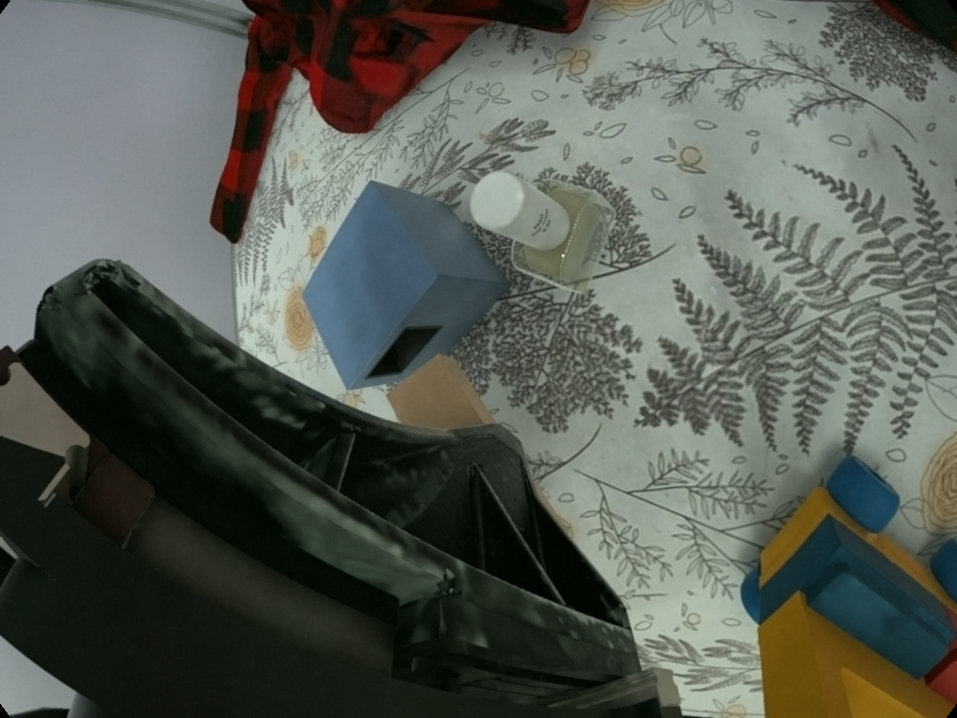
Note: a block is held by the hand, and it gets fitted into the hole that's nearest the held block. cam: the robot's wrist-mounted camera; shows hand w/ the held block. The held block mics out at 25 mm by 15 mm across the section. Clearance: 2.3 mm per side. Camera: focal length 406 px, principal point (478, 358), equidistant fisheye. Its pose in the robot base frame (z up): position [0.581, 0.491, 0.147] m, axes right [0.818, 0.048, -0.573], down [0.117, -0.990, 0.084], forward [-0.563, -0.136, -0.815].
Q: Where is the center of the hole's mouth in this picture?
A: (403, 352)
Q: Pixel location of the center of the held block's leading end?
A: (420, 376)
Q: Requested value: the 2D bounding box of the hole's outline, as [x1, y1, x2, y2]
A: [367, 328, 439, 377]
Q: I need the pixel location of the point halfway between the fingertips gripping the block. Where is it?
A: (455, 442)
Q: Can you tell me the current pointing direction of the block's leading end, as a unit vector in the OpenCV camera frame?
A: [-0.53, -0.80, 0.29]
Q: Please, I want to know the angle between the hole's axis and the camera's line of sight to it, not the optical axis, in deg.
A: 66 degrees
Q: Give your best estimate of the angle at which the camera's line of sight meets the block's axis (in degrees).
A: 71 degrees
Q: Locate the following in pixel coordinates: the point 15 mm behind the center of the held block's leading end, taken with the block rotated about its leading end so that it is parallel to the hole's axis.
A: (441, 411)
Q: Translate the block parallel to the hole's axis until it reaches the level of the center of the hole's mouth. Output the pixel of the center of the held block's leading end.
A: (398, 340)
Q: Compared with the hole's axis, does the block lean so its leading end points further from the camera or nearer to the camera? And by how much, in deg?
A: Nearer, 1 degree
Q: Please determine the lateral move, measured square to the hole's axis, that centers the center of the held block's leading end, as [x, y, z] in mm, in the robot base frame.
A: [-6.2, -6.1, -8.9]
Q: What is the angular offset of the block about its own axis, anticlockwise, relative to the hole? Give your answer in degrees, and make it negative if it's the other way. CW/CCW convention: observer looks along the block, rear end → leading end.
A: -21
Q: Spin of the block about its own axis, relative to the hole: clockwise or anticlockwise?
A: Clockwise
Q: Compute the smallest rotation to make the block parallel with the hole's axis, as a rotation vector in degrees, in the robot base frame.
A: [0, 0, 1]
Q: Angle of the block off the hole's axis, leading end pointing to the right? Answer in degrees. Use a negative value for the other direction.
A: 0
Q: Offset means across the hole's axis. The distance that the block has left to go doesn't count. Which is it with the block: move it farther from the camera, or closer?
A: Move it farther from the camera, 12.4 mm.
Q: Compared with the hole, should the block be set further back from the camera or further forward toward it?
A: Further back
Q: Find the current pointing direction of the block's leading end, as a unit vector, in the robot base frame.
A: [-0.69, 0.72, 0.01]
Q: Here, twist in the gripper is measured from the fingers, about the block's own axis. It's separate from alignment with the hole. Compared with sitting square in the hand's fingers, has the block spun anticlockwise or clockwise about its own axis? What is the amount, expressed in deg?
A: Clockwise, 10 degrees
